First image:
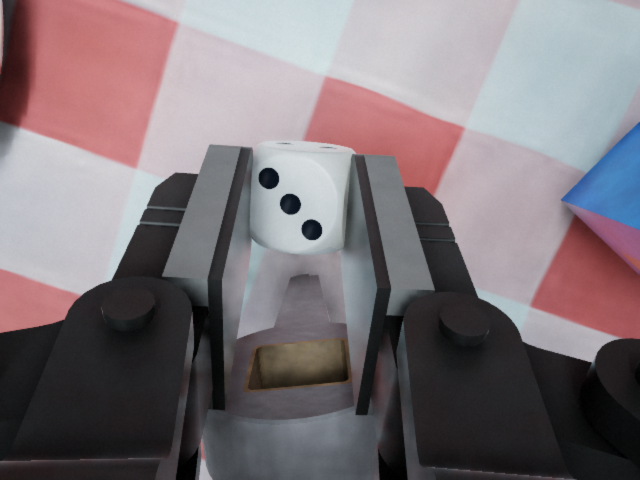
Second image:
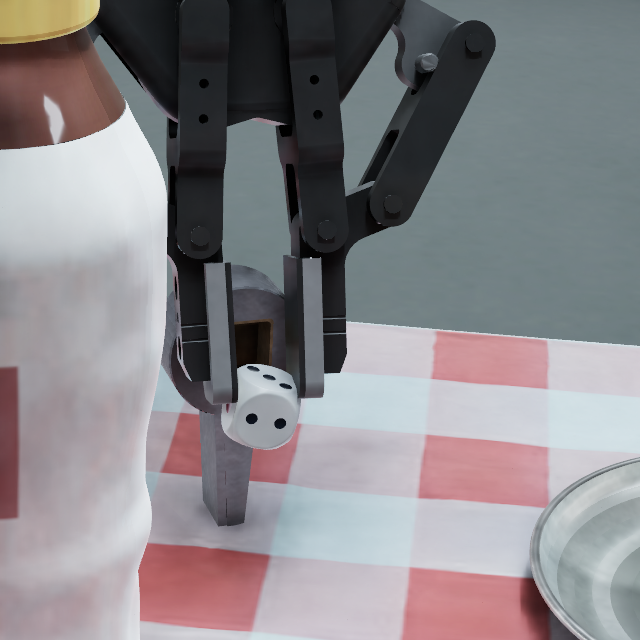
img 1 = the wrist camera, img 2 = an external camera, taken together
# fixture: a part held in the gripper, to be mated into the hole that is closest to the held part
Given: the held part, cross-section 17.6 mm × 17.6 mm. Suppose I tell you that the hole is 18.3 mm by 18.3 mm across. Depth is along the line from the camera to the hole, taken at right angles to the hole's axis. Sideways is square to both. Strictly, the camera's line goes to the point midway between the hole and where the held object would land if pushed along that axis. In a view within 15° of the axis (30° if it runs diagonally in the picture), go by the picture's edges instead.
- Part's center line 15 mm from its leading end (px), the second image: (264, 416)
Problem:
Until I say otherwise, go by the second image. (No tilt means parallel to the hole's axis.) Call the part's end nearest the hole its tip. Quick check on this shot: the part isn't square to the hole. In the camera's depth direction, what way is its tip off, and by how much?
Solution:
Away from the camera, 6°
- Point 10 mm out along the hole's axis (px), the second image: (249, 368)
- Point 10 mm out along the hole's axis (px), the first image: (293, 314)
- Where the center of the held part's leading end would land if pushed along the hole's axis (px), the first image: (312, 361)
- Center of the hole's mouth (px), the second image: (238, 353)
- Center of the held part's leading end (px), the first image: (300, 242)
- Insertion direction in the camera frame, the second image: [-0.34, -0.41, 0.85]
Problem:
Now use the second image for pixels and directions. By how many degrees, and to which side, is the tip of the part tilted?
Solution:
7° to the right
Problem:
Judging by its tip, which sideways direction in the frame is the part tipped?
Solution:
Right
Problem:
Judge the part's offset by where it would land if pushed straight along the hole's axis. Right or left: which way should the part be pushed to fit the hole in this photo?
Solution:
It should be pushed to the right.
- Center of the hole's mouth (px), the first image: (299, 362)
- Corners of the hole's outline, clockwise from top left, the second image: (208, 327), (271, 320), (268, 378), (206, 385)
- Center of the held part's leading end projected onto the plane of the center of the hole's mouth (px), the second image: (230, 354)
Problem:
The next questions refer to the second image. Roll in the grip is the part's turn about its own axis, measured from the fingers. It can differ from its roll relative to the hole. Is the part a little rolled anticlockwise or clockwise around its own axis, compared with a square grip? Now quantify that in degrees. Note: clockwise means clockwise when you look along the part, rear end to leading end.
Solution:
Clockwise, 15 degrees
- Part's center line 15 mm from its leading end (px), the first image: (305, 160)
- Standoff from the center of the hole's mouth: 23.8 mm
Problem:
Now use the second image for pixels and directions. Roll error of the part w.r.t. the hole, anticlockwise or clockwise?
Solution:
Clockwise
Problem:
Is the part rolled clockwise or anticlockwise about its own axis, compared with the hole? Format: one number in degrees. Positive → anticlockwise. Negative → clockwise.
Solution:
-13
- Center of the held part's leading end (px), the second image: (256, 392)
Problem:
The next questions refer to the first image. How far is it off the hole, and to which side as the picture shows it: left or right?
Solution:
2.6 mm to the right
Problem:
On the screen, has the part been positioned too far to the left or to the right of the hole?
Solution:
It has been positioned too far to the right.
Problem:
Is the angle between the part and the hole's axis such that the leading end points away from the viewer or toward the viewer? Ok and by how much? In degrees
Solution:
Away, 2 degrees
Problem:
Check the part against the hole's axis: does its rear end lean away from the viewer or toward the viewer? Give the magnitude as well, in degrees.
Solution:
Toward, 2 degrees
